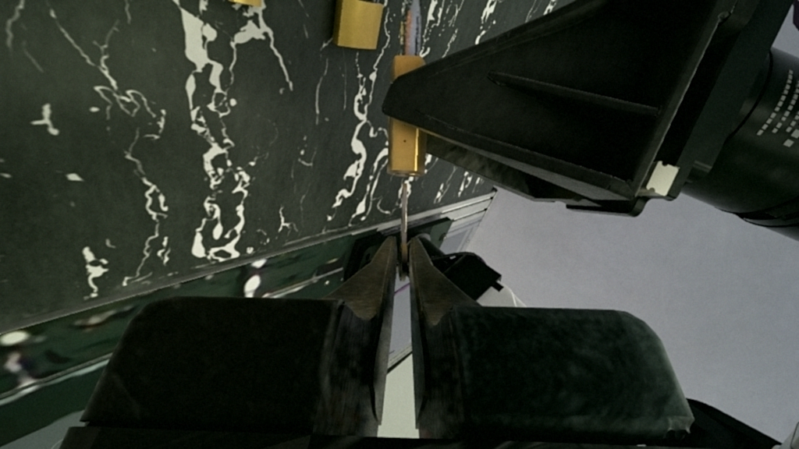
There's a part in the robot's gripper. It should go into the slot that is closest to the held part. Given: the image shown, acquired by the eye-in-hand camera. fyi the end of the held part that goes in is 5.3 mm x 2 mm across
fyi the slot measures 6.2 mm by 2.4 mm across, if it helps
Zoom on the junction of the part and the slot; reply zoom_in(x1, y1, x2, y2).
zoom_in(350, 160, 460, 270)
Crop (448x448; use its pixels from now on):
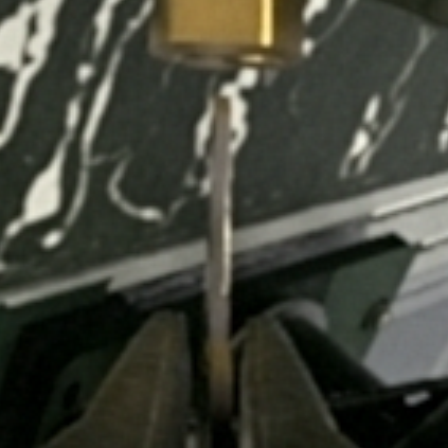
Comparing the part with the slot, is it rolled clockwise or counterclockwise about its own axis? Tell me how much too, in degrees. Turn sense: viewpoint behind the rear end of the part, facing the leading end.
Hard to tell from this view: probably between 25.0° clockwise and 5.0° counterclockwise. A closer look or another angle would help.
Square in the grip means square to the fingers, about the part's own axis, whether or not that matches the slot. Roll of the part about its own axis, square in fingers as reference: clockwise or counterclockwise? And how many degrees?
Can't tell exactly from this view: probably between 30.0° clockwise and 0.0°. I'd look again from closer, or from another side.
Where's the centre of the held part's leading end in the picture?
[222, 95]
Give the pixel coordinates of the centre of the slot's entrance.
[227, 61]
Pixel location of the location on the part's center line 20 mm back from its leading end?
[216, 288]
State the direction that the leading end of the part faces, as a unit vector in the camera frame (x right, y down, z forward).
[0.03, -1.00, -0.06]
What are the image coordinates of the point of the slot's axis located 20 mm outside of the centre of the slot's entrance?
[220, 253]
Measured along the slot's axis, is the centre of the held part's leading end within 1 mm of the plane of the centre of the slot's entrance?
no
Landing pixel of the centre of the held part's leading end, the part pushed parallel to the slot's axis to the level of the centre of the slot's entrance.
[223, 60]
